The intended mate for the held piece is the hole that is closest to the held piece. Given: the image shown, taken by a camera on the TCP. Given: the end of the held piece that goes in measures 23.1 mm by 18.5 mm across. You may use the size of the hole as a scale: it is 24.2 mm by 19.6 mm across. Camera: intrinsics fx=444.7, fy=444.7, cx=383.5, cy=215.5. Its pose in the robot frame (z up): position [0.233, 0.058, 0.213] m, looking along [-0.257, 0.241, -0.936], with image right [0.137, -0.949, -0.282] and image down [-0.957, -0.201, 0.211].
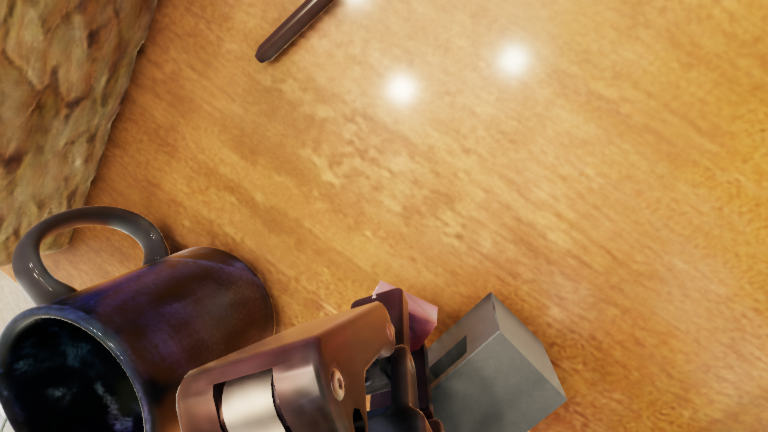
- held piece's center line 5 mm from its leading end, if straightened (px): (413, 328)
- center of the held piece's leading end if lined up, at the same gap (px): (420, 335)
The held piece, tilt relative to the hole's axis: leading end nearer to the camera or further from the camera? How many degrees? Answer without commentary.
0 deg
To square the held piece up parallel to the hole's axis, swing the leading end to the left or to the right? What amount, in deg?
left, 13 deg
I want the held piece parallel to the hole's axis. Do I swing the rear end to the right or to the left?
right
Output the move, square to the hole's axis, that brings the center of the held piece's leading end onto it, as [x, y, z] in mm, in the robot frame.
[-1.3, 0.9, -3.0]
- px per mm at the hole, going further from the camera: 0.7
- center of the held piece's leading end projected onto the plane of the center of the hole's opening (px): (447, 363)
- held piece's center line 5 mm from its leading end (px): (411, 330)
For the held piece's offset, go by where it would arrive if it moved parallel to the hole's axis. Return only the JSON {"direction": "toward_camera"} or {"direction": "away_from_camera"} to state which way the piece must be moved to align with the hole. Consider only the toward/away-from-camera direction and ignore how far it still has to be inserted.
{"direction": "away_from_camera"}
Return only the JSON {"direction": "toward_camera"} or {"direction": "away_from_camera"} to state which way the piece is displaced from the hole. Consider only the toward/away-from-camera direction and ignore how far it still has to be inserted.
{"direction": "toward_camera"}
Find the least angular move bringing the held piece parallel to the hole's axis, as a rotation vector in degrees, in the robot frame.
[-5, 4, -11]
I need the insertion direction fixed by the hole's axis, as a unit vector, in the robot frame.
[-0.57, -0.82, 0.00]
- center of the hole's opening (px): (445, 361)
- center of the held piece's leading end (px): (421, 336)
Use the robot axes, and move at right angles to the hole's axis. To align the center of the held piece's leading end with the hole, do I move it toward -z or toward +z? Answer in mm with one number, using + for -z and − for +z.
3.0
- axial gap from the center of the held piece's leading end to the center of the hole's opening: 14.9 mm
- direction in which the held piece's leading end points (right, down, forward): [0.84, 0.54, -0.02]
